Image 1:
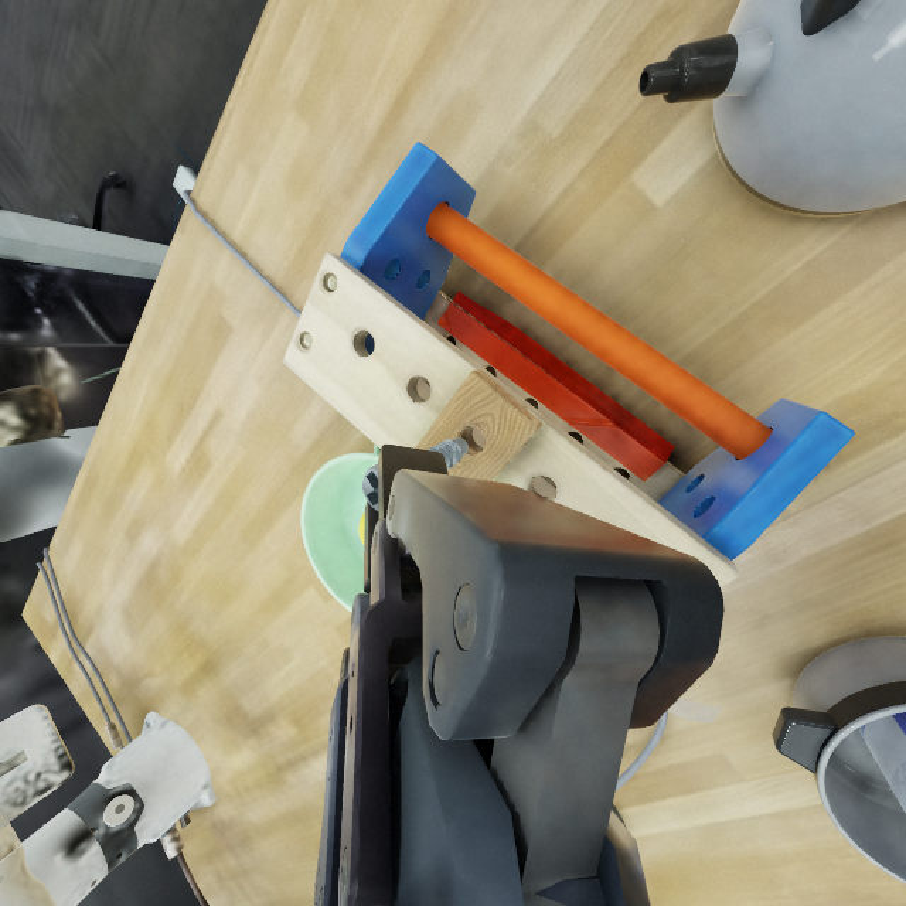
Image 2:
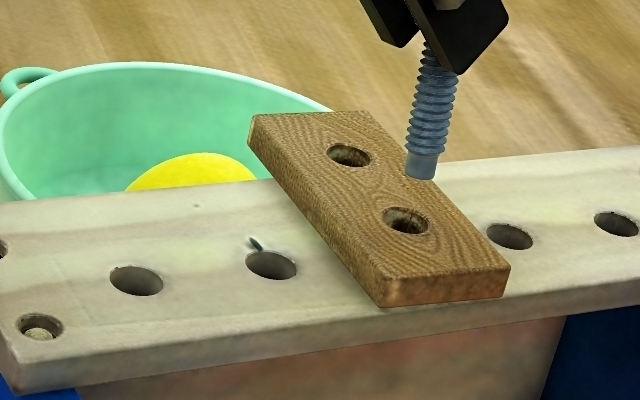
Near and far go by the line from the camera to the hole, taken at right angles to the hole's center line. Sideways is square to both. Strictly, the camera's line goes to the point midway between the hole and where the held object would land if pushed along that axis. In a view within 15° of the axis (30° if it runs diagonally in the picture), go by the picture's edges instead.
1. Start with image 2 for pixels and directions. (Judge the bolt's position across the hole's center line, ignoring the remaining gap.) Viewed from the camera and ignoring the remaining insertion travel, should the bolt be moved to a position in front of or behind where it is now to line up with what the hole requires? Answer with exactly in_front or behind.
behind
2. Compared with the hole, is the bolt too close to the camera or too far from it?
Too close
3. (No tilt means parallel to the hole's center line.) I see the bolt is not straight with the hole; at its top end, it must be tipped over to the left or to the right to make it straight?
It must be tipped to the right.
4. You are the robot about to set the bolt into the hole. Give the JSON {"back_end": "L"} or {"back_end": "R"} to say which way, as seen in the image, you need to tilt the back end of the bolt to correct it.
{"back_end": "R"}
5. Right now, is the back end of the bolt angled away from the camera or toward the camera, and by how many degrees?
Away from the camera, 10 degrees
